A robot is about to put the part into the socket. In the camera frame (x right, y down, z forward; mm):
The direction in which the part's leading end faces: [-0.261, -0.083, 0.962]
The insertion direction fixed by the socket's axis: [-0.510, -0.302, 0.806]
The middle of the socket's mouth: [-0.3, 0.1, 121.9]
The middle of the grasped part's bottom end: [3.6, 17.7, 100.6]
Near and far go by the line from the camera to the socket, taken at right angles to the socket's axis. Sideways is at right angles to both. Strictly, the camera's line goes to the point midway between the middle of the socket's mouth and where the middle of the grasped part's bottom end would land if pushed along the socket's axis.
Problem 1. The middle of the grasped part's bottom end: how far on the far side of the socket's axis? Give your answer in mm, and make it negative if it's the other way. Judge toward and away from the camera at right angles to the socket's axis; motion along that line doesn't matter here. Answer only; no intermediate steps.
-1
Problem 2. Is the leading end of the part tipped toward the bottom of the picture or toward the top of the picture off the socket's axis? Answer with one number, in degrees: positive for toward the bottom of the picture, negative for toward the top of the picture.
+2
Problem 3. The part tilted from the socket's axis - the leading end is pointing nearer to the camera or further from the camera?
further
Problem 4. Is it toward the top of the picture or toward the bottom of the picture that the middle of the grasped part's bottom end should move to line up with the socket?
up
